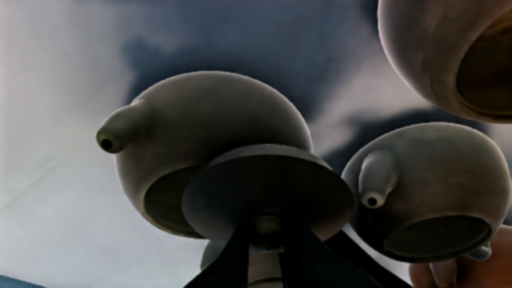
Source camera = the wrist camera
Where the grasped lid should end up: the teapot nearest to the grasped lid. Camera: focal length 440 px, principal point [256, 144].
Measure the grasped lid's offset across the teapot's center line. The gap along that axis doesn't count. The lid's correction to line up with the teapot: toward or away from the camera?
Away

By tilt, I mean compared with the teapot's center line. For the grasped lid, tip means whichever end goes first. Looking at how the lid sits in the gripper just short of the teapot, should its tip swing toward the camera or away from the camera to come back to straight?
Its tip should swing 4° toward the camera.

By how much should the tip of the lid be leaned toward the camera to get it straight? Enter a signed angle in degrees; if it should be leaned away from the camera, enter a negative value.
4°

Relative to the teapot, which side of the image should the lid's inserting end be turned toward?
Left

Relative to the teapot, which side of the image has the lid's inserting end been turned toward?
Right

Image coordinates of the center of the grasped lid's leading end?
[267, 190]

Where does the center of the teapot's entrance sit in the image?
[213, 205]

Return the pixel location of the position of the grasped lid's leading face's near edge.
[270, 143]

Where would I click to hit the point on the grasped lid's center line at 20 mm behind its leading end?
[267, 240]

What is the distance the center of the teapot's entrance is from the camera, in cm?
17.2 cm

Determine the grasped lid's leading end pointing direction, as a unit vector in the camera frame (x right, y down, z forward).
[0.01, -0.74, 0.68]

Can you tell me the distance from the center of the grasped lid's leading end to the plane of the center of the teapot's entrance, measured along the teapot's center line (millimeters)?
3.7 mm

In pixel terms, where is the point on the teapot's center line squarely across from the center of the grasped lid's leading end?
[213, 213]

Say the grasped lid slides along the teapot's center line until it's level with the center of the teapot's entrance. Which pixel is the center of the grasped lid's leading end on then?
[266, 182]

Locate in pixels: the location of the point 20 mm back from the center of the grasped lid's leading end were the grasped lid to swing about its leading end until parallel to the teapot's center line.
[270, 242]
